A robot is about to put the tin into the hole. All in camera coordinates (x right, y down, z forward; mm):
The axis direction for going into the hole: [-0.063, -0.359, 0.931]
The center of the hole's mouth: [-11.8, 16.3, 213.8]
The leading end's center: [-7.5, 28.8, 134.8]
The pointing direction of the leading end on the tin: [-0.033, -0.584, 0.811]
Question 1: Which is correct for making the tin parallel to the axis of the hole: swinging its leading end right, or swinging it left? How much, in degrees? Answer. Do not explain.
2° left

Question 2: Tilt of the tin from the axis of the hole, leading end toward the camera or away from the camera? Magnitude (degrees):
15° toward

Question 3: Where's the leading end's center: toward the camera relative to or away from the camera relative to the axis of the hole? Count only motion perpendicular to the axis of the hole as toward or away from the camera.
toward

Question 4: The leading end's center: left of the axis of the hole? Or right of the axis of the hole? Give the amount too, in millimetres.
0.6 mm left
